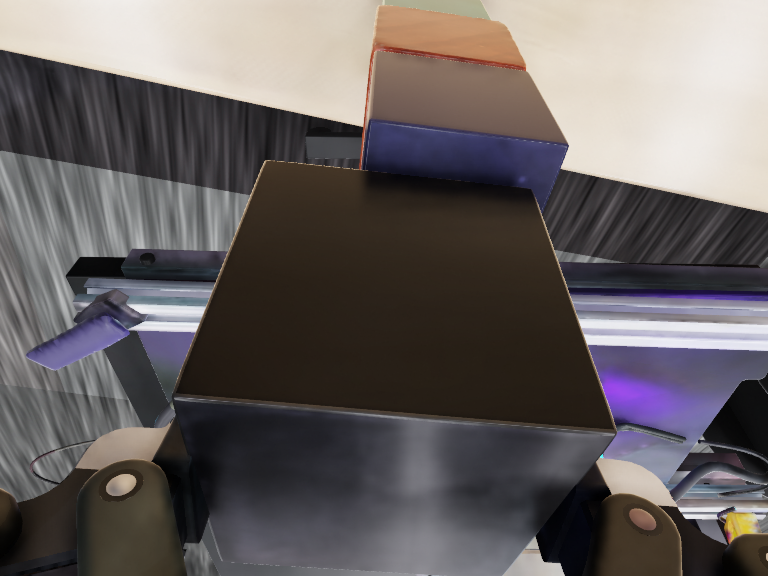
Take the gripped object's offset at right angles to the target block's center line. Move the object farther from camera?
No
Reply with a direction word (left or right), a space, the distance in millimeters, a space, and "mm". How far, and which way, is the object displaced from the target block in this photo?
left 18 mm
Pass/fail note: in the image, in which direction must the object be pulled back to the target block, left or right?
Right
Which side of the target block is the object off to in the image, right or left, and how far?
Left, 18 mm
